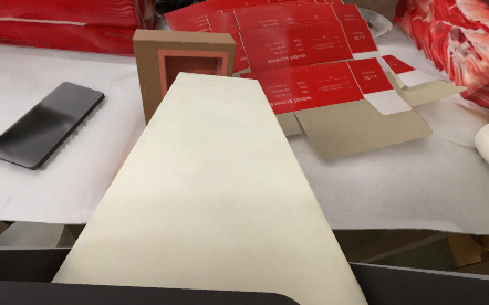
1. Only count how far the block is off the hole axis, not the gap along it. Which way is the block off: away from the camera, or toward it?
toward

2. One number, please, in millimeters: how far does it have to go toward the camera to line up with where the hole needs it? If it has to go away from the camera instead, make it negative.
-15.8 mm

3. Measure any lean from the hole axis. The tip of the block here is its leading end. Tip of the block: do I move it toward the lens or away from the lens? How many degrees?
Toward the lens, 11°

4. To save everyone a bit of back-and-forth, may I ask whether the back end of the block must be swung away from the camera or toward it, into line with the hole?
Away

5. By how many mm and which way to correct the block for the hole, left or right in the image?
17.8 mm left

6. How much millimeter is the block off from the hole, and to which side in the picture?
17.8 mm to the right

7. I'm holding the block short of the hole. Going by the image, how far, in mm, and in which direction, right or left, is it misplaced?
17.8 mm, right

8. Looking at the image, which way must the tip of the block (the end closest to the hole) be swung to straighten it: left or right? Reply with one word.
left

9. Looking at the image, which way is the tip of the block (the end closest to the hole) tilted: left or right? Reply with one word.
right
